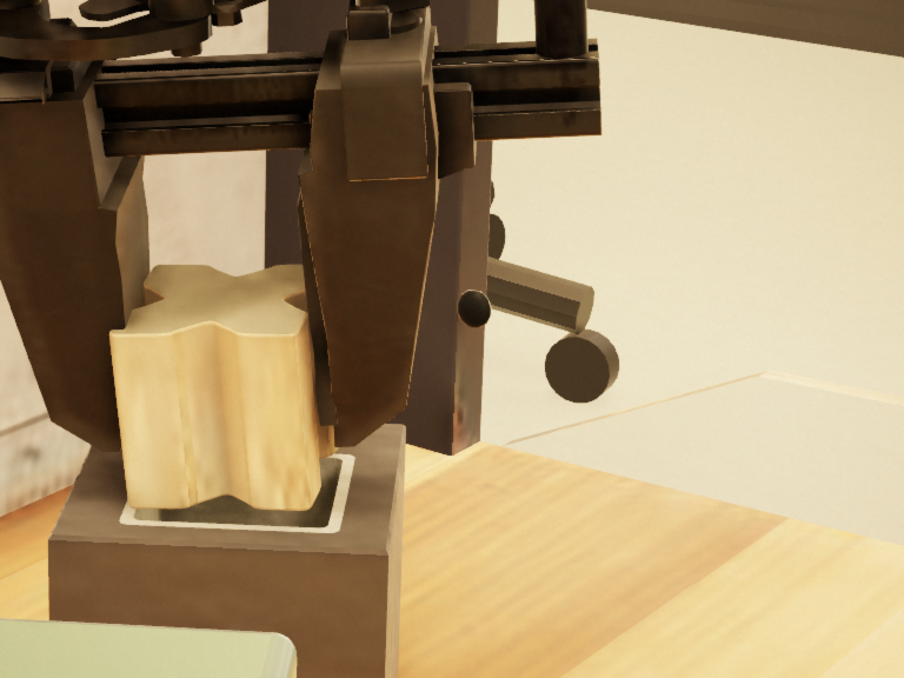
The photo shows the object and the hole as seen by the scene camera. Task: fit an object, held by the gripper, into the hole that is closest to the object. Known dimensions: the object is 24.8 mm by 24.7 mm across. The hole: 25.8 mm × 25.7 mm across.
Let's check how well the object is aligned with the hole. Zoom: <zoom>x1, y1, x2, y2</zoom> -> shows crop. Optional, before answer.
<zoom>60, 170, 420, 530</zoom>
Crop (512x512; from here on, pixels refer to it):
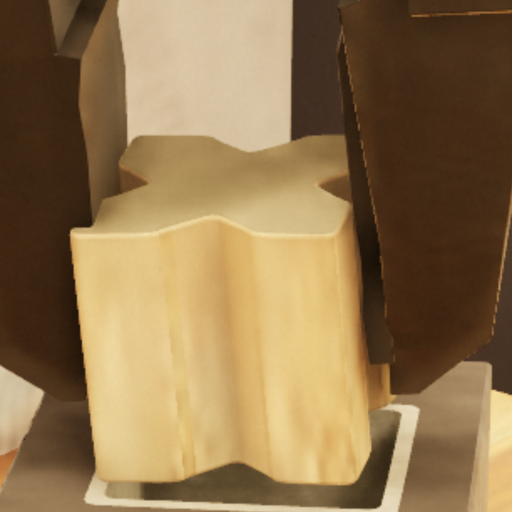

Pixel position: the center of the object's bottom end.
(255, 426)

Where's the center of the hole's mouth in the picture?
(257, 452)

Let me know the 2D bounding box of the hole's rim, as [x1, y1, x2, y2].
[102, 398, 402, 510]

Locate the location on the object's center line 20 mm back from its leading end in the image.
(236, 230)

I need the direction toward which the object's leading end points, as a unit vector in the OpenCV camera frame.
[0.05, 0.92, 0.39]

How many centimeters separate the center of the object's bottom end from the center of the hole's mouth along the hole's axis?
0.28 cm

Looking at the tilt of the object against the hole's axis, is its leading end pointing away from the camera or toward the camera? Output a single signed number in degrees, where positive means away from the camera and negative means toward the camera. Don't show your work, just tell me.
4

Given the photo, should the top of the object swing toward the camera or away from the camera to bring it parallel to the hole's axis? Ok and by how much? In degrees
away, 4 deg

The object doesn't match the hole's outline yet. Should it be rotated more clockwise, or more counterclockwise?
It should be rotated more counterclockwise.

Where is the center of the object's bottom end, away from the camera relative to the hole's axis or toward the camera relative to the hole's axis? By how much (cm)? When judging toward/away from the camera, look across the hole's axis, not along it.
toward, 0.04 cm

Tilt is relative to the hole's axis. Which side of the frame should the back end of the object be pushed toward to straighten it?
Right

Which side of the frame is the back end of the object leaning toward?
Left

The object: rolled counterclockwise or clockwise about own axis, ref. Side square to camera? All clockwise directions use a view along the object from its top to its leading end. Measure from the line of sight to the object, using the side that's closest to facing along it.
clockwise
